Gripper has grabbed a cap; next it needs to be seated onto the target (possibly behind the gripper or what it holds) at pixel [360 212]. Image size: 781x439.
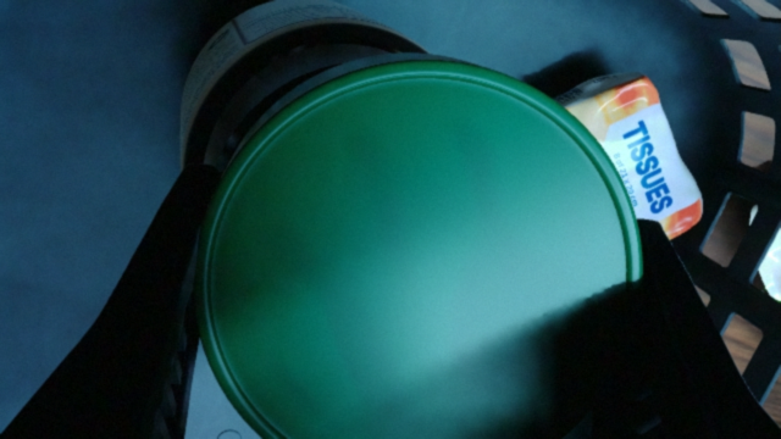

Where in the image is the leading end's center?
(406, 251)

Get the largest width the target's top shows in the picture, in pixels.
302 px

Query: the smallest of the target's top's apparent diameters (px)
273 px

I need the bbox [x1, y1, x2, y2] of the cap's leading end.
[210, 53, 596, 429]

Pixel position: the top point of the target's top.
(358, 60)

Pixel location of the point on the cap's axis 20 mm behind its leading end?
(420, 284)

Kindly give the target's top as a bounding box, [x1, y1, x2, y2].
[207, 61, 502, 345]

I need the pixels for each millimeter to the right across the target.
5.0

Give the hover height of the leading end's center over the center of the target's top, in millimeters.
20.8 mm

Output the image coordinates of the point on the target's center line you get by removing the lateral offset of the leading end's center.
(386, 253)

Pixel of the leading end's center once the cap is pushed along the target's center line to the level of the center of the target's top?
(379, 210)

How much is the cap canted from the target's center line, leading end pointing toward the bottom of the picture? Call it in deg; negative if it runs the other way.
8

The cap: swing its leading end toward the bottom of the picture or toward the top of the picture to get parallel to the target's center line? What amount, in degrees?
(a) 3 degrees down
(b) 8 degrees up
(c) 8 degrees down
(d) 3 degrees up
b

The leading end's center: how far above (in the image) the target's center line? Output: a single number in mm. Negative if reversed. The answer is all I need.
0.1

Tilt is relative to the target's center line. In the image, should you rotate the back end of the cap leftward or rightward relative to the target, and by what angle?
Rightward, 9°

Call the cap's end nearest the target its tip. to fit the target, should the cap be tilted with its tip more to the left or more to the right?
left

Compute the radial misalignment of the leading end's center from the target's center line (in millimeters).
3.7 mm
